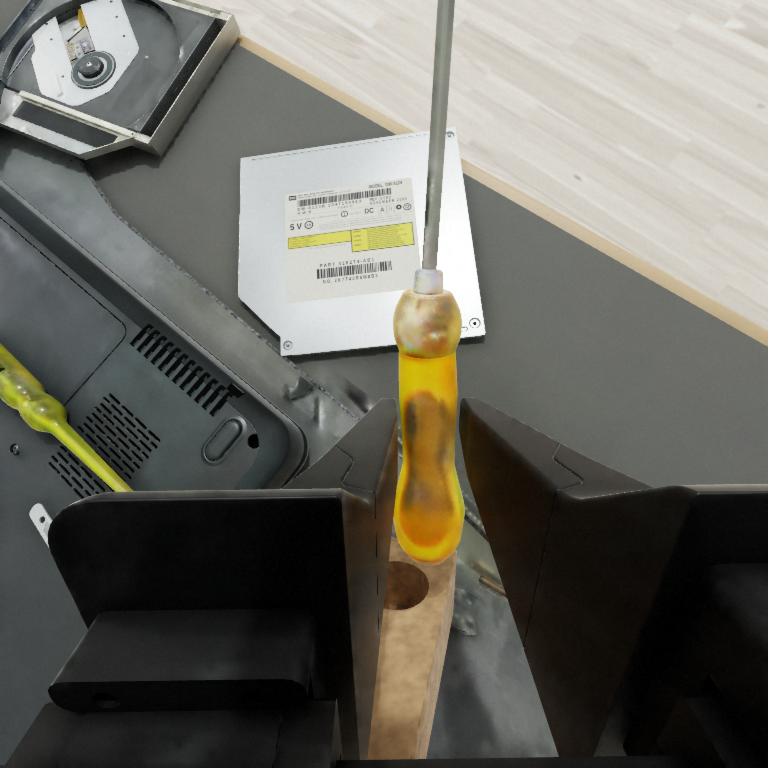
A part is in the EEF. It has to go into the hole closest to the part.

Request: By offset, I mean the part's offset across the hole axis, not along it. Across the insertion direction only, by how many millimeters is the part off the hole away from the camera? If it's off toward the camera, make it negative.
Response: -7.8 mm

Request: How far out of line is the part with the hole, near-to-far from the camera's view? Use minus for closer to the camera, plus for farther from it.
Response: -7.8 mm

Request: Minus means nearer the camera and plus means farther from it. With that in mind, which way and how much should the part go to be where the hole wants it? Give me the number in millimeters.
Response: +7.8 mm

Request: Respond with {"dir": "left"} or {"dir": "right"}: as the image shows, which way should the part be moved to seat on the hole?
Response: {"dir": "left"}

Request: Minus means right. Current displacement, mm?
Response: -10.4 mm

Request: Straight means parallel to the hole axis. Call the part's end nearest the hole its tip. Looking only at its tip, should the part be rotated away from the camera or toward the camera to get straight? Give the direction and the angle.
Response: Toward the camera, 6°
